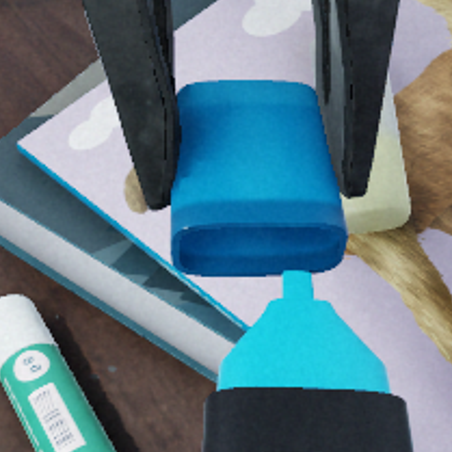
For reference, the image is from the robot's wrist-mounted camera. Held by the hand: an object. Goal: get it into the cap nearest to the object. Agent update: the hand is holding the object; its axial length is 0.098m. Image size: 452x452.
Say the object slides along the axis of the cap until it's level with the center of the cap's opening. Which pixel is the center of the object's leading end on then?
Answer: (295, 262)

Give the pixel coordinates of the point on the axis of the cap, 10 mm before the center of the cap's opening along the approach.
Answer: (264, 305)

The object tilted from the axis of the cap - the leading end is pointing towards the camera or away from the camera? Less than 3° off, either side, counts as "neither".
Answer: away

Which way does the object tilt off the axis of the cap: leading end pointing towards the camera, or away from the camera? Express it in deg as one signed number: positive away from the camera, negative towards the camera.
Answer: 5

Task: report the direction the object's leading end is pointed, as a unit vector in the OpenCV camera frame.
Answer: [-0.01, -0.76, 0.65]

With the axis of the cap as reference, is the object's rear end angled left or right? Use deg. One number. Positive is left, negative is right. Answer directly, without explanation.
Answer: 3

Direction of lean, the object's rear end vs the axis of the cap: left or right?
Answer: left

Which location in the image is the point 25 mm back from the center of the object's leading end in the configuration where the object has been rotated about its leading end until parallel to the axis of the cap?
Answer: (314, 419)

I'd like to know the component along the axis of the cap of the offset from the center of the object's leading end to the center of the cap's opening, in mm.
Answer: 1.9 mm

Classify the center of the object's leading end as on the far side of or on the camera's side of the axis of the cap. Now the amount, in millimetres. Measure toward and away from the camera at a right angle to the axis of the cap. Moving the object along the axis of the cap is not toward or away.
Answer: far side, 4.0 mm

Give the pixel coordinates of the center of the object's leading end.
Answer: (296, 272)
